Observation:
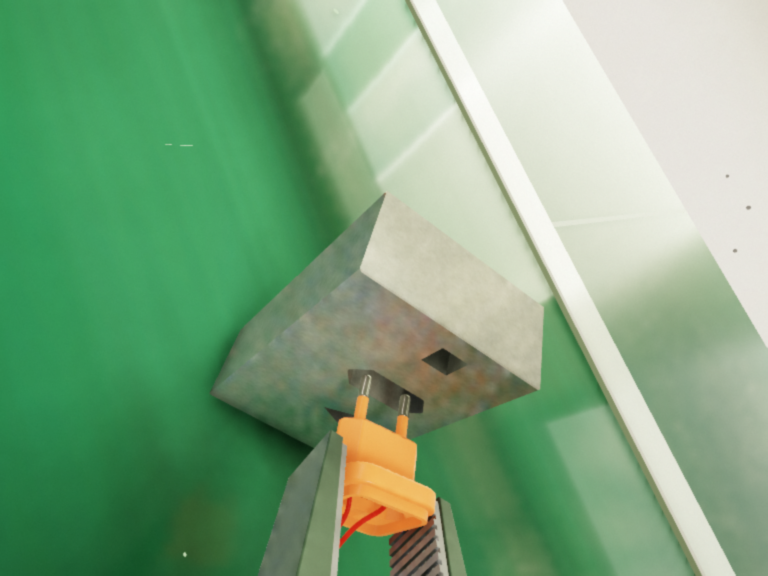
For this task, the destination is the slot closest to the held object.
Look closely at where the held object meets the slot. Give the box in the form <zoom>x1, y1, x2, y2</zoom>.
<zoom>230, 236, 570, 576</zoom>
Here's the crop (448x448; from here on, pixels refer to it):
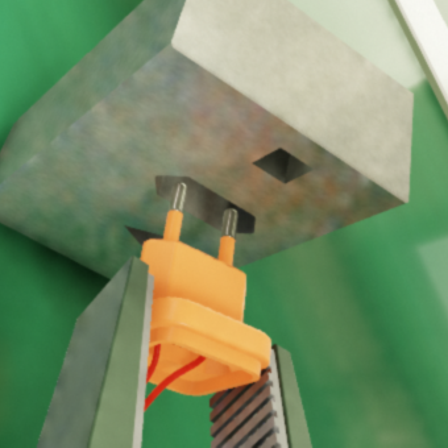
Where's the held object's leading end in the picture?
x=206, y=197
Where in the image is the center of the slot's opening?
x=205, y=205
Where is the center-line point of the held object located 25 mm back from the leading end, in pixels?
x=193, y=284
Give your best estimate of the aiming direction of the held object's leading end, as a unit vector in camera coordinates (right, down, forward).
[0.13, -0.75, 0.64]
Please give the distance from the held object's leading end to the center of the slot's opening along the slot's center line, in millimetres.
1.3
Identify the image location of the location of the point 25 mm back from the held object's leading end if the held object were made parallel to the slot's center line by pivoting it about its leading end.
x=184, y=282
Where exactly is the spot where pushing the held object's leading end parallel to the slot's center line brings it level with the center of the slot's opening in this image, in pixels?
x=207, y=193
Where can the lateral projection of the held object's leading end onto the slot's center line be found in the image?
x=204, y=209
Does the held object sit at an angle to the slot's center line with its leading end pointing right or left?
Left
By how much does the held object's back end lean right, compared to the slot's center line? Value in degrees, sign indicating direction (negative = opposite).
5
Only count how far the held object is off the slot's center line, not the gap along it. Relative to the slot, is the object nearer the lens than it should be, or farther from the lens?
Nearer
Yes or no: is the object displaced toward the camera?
Yes
